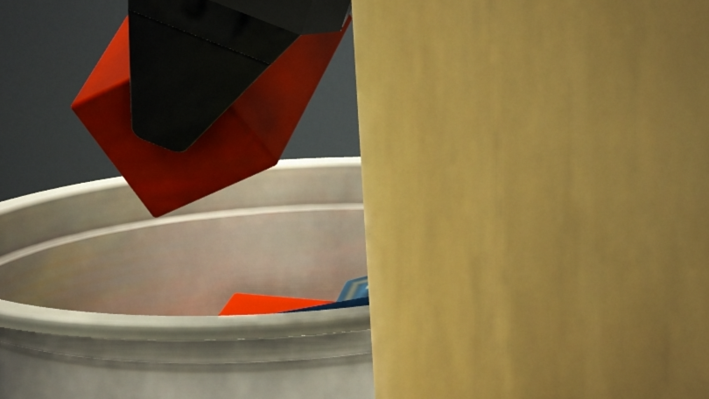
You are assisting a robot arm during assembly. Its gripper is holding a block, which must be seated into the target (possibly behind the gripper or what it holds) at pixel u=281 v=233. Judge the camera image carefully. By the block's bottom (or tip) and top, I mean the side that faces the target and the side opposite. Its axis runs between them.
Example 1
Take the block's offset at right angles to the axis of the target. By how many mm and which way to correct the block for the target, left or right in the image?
3.4 mm right
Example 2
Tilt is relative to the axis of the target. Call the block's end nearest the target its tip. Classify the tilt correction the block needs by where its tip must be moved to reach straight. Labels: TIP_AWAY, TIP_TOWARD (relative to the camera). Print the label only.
TIP_TOWARD
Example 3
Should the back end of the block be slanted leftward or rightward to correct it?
It should be slanted rightward.
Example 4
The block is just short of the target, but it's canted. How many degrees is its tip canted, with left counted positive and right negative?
-29°
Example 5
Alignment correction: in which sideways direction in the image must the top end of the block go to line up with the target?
Right
